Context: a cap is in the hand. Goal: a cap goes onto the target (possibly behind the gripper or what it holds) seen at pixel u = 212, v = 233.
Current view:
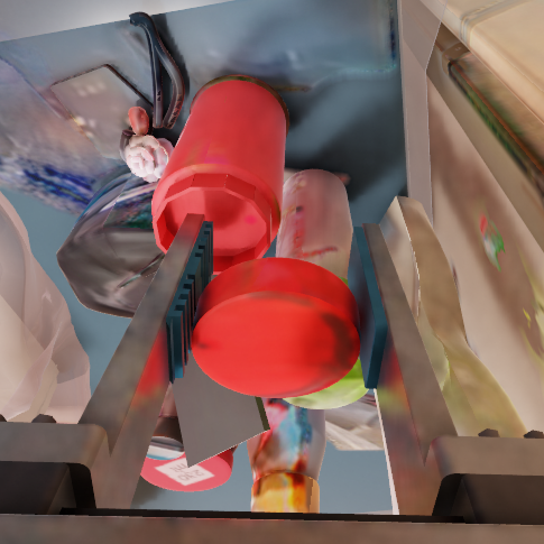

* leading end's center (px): (278, 314)
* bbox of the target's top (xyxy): [152, 186, 270, 274]
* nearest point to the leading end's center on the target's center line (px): (195, 306)

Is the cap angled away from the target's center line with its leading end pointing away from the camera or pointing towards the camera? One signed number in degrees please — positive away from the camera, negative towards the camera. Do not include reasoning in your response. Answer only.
1
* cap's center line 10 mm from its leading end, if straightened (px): (276, 344)
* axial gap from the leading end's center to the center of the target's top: 31 mm

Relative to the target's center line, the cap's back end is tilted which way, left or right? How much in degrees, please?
left, 1°
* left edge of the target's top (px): (152, 226)
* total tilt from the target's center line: 1°
